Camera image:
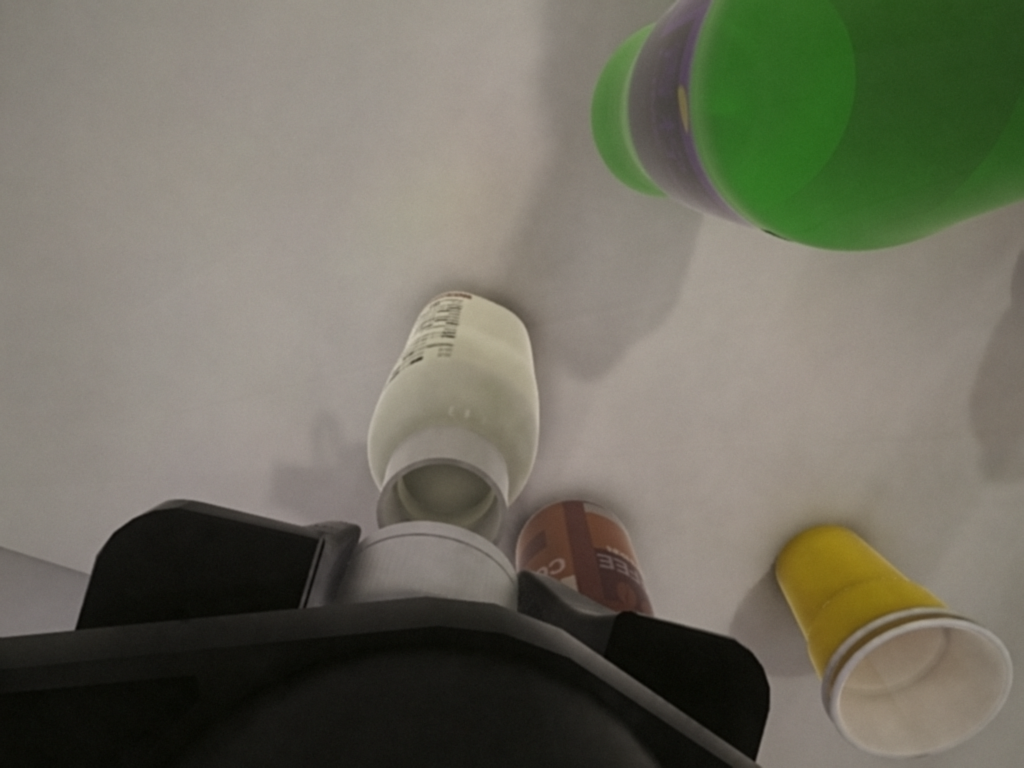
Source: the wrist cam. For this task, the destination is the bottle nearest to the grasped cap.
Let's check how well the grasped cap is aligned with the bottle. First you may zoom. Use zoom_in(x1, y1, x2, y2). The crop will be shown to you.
zoom_in(310, 410, 630, 730)
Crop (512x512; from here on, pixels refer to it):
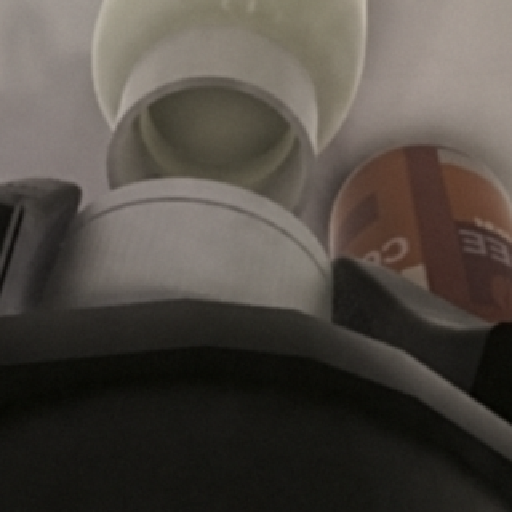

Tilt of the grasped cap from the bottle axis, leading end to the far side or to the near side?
near side

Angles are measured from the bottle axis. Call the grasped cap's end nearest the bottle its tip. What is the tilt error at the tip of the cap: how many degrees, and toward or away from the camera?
11.3° toward the camera

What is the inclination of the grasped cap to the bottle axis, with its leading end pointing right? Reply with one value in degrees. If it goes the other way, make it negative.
2.2

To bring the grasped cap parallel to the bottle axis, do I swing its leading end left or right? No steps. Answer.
left

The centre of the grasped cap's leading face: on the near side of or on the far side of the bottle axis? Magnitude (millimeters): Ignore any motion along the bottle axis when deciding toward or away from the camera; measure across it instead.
far side, 4 mm

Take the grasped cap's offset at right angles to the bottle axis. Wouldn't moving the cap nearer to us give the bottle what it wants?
Yes

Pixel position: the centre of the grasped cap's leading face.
(195, 280)

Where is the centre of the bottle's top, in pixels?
(211, 169)

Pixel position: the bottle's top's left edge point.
(105, 155)

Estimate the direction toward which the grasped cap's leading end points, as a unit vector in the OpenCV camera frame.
[0.05, -0.52, 0.85]

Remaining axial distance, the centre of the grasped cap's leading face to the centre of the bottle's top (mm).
22 mm

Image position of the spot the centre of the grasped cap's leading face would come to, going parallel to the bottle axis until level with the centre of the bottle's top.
(208, 193)
